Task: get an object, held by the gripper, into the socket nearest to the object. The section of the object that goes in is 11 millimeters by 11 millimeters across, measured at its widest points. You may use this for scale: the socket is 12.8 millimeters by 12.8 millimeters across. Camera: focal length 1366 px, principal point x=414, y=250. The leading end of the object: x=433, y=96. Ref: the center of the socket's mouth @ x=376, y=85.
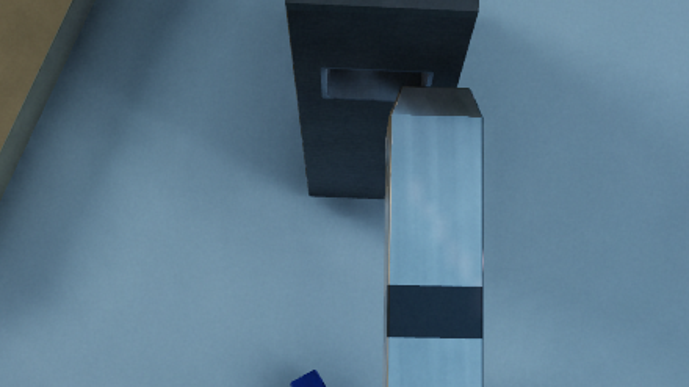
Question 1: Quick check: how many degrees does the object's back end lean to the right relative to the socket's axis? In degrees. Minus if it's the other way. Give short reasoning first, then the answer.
Leading end at x=433, y=96
30 mm back along its center line: x=431, y=343
If it were straight, that would be at x=426, y=343
The difference has a component of 4.9 px to the right
At about 8.54 px/mm, that's 4.9 / 8.54 = 0.6 mm
Its back end leans asin(0.6 / 30) = 1° that way, so its leading end points to the left
Answer: +1

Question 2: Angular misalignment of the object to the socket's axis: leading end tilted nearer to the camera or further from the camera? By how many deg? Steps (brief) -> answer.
Leading end at x=433, y=96
30 mm back along its center line: x=431, y=343
If it were straight, that would be at x=426, y=343
The difference has a component of 0.3 px nearer to the camera
At about 0.91 px/mm, that's 0.3 / 0.91 = 0.3 mm
Its back end leans asin(0.3 / 30) = 1° that way, so its leading end points further from the camera
Answer: 1° further

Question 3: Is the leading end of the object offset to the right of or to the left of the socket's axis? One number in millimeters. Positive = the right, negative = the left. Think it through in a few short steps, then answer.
Leading end at x=433, y=96, socket at x=376, y=85
Gap along the axis ≈ 3.7 mm
Pushed straight in, it lands at x=434, y=66
Its miss has a component of 57.5 px to the right
Scale that way ≈ 8.04 px/mm
Offset = 57.5 / 8.04 = 7.2 mm
Answer: +7.2

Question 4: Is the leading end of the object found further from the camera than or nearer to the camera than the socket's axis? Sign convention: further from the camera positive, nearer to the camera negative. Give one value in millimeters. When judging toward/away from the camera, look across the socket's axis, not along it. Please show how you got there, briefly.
Leading end at x=433, y=96, socket at x=376, y=85
Gap along the axis ≈ 3.7 mm
Pushed straight in, it lands at x=434, y=66
Its miss has a component of 20.7 px nearer to the camera
Scale that way ≈ 2.38 px/mm
Offset = 20.7 / 2.38 = 8.7 mm
Answer: -8.7

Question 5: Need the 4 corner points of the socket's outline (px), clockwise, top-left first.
x=325, y=68, x=429, y=73, x=423, y=101, x=326, y=97
